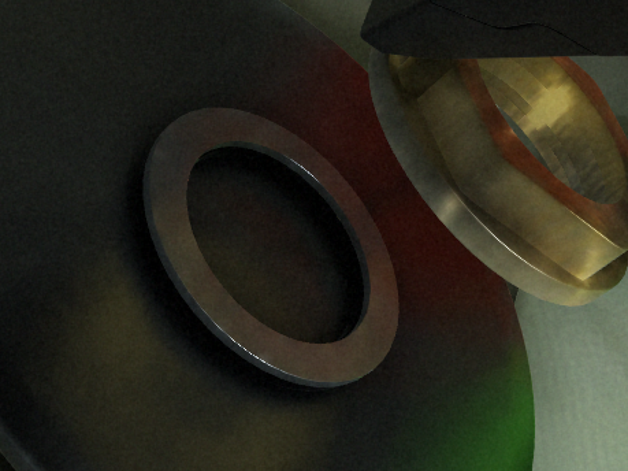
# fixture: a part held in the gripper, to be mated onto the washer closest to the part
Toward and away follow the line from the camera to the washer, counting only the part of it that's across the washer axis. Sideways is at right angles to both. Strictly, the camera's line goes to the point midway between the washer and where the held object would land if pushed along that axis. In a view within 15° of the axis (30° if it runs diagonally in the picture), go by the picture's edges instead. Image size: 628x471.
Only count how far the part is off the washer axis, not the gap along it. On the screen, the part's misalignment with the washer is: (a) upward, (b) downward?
(b) downward

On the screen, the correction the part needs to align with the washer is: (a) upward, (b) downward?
(a) upward

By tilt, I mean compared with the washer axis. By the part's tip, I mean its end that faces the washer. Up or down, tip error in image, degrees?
Down 3°

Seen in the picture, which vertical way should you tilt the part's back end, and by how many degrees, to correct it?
Down, 3°

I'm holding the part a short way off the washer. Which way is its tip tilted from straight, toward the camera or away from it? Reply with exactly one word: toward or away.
toward

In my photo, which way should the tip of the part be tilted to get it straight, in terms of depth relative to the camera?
Away from the camera

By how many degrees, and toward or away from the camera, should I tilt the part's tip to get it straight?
2 degrees, away from the camera.

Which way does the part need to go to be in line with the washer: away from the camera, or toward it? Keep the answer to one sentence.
It needs to go toward the camera.

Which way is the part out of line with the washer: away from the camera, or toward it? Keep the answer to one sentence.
It is out of line away from the camera.

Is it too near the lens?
No
